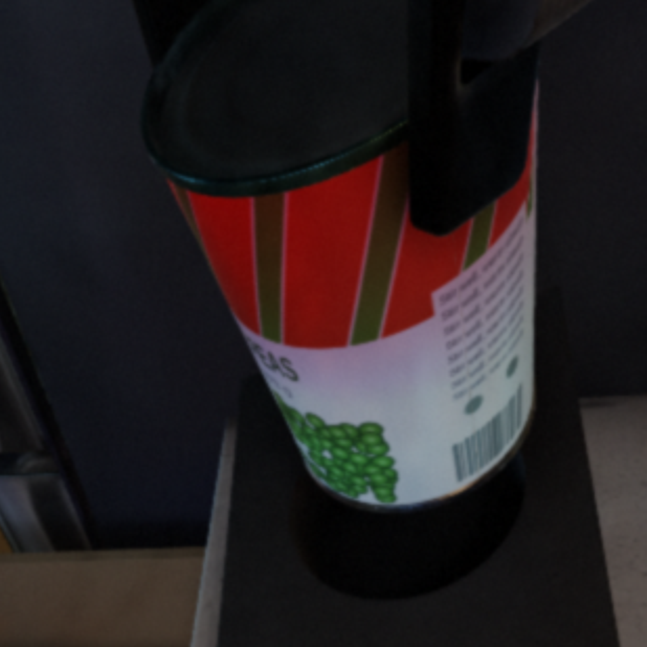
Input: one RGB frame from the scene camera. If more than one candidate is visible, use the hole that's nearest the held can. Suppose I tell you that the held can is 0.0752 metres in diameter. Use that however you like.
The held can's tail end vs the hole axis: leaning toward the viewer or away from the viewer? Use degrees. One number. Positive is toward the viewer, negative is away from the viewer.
3
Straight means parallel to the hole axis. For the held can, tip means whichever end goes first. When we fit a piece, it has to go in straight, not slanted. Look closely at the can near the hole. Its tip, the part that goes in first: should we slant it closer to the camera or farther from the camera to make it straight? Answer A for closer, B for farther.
A
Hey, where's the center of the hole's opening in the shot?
[398, 493]
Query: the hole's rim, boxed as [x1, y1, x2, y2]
[288, 398, 525, 599]
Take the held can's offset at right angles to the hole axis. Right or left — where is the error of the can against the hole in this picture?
Right
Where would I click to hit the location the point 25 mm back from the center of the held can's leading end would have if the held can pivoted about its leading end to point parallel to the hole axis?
[391, 358]
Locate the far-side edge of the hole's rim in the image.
[369, 411]
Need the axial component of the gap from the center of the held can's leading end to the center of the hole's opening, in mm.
17.5
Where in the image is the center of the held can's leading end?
[409, 412]
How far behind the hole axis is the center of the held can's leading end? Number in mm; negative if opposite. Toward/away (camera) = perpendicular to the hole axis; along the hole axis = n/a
16.0
